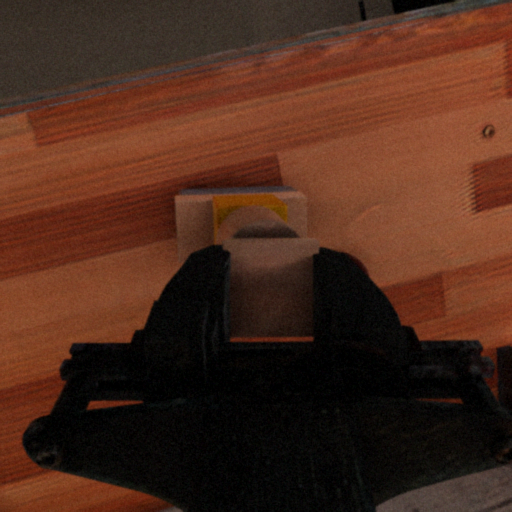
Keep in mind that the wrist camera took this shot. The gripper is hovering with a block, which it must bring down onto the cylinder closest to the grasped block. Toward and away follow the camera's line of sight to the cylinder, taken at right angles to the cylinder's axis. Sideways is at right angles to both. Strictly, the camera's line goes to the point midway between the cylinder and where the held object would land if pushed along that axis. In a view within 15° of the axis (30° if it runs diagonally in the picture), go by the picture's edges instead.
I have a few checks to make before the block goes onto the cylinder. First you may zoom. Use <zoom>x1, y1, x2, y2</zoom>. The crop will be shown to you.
<zoom>170, 170, 360, 360</zoom>
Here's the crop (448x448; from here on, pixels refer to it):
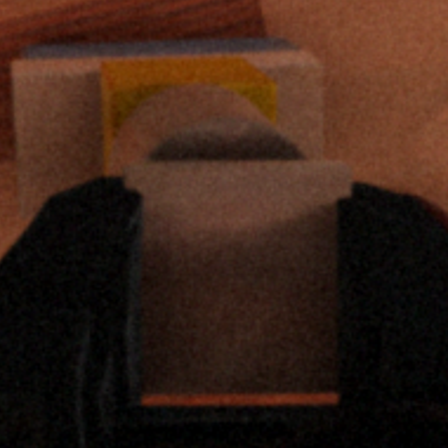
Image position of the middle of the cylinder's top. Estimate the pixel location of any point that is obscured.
[224, 218]
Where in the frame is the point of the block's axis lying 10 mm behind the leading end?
[238, 276]
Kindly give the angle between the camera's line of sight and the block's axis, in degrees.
8 degrees
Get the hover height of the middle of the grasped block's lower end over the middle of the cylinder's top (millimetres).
5.5 mm
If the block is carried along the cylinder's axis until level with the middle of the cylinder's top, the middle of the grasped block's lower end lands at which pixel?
[229, 253]
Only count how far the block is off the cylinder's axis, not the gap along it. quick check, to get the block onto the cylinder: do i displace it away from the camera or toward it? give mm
toward the camera, 5.2 mm
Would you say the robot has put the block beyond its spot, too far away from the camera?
Yes
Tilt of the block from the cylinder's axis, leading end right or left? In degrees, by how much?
right, 3 degrees
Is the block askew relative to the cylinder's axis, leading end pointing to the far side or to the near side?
far side
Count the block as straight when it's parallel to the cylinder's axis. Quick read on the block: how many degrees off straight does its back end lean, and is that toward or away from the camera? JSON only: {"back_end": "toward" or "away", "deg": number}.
{"back_end": "toward", "deg": 14}
